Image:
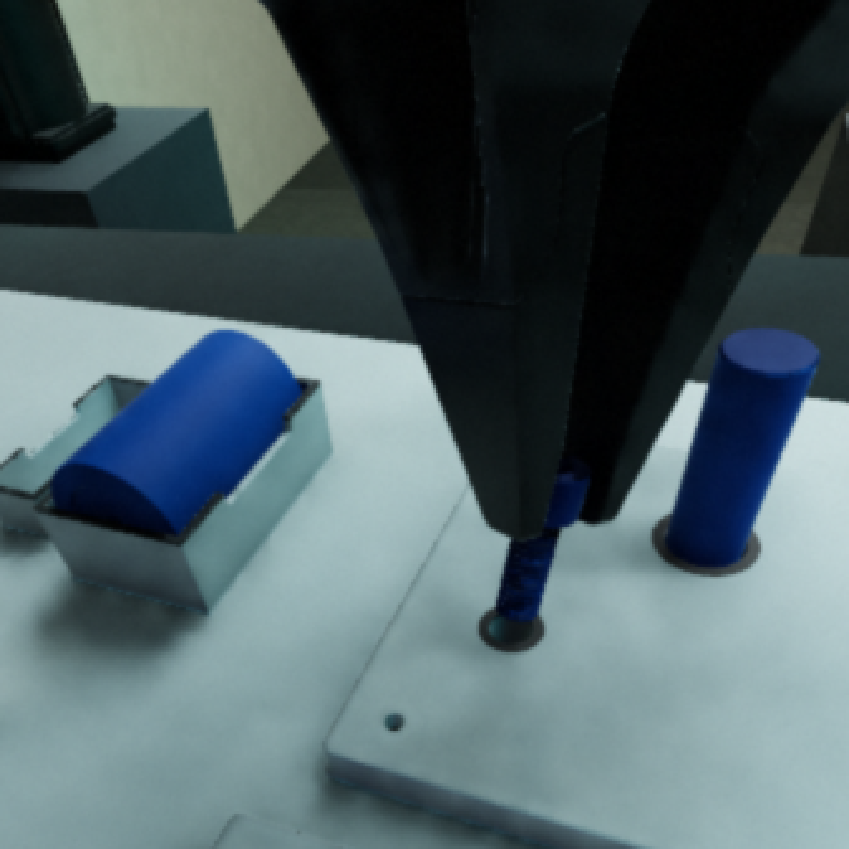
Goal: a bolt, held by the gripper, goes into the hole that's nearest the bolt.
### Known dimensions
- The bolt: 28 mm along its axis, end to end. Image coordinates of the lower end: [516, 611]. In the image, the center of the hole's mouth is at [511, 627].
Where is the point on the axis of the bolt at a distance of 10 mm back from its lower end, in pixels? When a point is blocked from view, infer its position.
[527, 564]
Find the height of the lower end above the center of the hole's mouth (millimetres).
7
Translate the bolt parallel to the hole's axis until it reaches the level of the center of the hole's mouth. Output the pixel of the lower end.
[514, 637]
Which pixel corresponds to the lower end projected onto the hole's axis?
[513, 600]
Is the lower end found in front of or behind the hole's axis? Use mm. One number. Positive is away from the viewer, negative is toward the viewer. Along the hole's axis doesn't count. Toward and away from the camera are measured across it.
-3
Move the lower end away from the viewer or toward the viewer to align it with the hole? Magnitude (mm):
3 mm away
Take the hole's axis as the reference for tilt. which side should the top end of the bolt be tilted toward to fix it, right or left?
left
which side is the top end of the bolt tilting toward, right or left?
right
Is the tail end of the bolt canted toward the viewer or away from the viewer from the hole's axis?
Away
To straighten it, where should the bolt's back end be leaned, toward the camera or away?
It should be leaned toward the camera.
